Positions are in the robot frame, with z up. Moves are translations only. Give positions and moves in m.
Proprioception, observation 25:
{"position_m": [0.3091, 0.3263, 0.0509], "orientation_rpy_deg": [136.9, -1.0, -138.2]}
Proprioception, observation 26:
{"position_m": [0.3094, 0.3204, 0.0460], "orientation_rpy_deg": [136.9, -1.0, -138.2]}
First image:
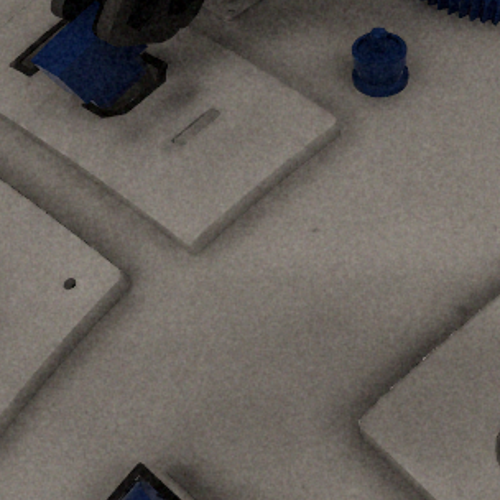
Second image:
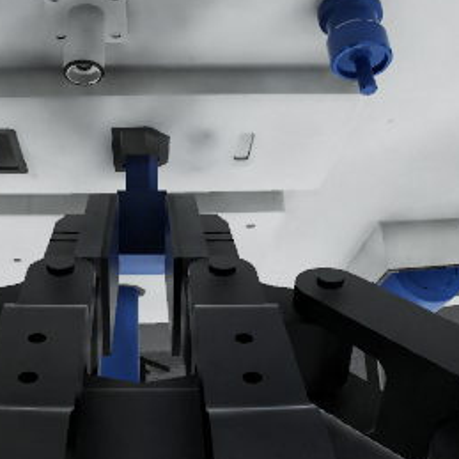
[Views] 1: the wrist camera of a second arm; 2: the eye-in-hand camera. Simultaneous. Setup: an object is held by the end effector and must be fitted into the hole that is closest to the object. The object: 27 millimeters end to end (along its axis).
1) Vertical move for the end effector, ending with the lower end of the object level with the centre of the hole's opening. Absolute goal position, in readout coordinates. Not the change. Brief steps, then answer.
Now at [0.3094, 0.3204, 0.0460]
Move by [0.0000, 0.0000, -0.0040]
x: 0.3094 + 0.0000 = 0.3094
y: 0.3204 + 0.0000 = 0.3204
z: 0.0460 - 0.0040 = 0.0420
Final answer: [0.3094, 0.3204, 0.0420]
